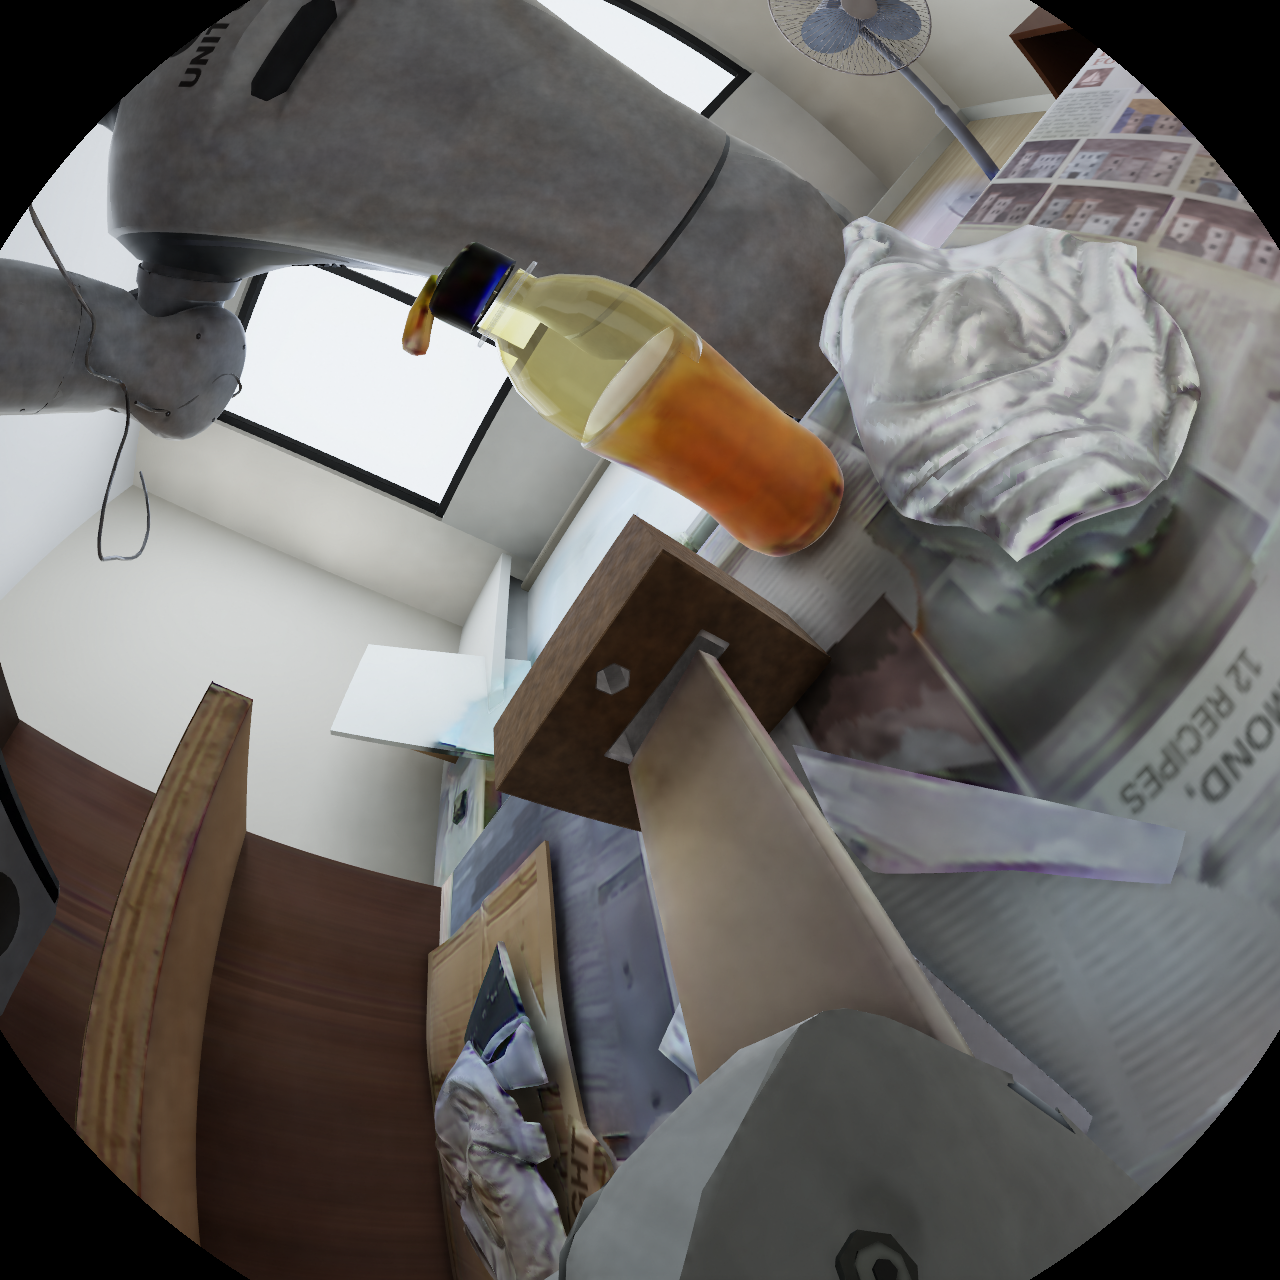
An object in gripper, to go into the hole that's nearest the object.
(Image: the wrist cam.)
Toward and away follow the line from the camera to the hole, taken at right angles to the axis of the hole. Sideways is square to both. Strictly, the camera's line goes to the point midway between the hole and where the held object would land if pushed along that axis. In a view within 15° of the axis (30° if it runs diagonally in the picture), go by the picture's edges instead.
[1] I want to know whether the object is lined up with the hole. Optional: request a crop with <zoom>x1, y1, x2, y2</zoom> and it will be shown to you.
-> <zoom>370, 640, 1000, 1270</zoom>
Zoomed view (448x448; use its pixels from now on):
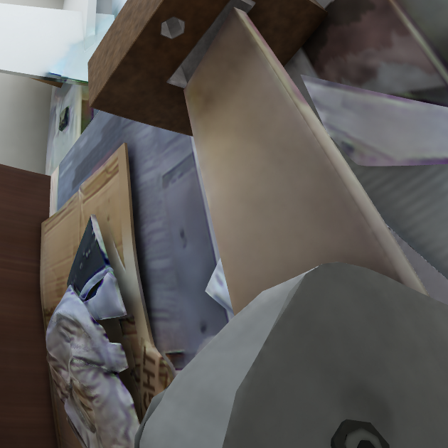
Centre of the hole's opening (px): (209, 44)
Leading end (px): (213, 51)
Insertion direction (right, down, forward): [-0.24, -0.49, 0.83]
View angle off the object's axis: 31°
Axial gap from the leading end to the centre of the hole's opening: 2.9 mm
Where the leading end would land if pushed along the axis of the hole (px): (211, 47)
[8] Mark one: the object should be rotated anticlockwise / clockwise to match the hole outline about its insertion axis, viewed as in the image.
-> clockwise
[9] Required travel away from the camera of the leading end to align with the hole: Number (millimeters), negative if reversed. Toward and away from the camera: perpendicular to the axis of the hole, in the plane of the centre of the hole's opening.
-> -2.2
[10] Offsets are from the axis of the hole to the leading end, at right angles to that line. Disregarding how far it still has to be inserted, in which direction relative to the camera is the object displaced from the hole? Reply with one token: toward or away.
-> away
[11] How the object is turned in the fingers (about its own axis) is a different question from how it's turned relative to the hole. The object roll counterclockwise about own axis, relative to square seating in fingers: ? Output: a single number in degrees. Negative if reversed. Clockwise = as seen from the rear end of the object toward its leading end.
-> -6
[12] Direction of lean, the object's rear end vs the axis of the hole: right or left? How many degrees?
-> 2° left
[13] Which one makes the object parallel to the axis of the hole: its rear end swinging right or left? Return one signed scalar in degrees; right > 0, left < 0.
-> 2
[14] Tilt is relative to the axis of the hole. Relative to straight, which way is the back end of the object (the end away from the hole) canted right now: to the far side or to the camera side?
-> Camera side
